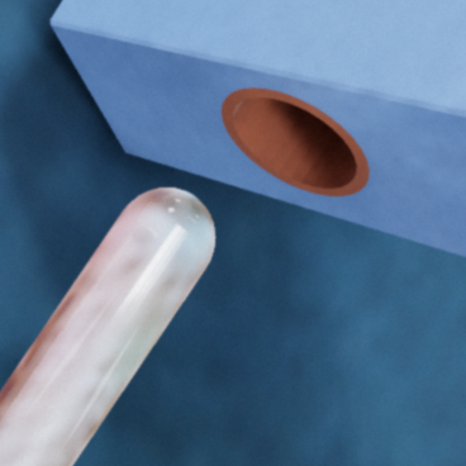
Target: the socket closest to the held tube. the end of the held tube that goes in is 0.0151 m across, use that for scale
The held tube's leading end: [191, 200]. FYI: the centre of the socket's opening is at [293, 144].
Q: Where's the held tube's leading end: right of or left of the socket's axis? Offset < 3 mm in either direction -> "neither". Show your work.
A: Leading end at [191, 200], socket at [293, 144]
Gap along the axis ≈ 15.3 mm
Pushed straight in, it lands at [247, 111]
Its miss has a component of 56.1 px left
Scale that way ≈ 6.66 px/mm
Offset = 56.1 / 6.66 = 8.4 mm
=> Left

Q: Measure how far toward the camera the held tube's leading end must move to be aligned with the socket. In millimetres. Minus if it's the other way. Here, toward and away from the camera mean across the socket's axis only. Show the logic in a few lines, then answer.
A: Leading end at [191, 200], socket at [293, 144]
Gap along the axis ≈ 15.3 mm
Pushed straight in, it lands at [247, 111]
Its miss has a component of 4.2 px toward the camera
Scale that way ≈ 3.26 px/mm
Offset = 4.2 / 3.26 = 1.3 mm
=> -1.3

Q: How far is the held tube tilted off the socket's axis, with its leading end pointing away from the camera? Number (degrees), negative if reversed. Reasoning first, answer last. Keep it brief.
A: Leading end at [191, 200]
30 mm back along its center line: [80, 364]
If it were straight, that would be at [82, 369]
The difference has a component of 2.8 px toward the camera
At about 1.16 px/mm, that's 2.8 / 1.16 = 2.4 mm
Its rear end leans asin(2.4 / 30) = 5° that way, so its leading end points away from the camera
=> 5

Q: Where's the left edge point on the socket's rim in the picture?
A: [234, 108]

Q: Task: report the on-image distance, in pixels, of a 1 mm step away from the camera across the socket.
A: 3.2

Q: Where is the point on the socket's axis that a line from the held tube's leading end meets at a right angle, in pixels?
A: [236, 232]
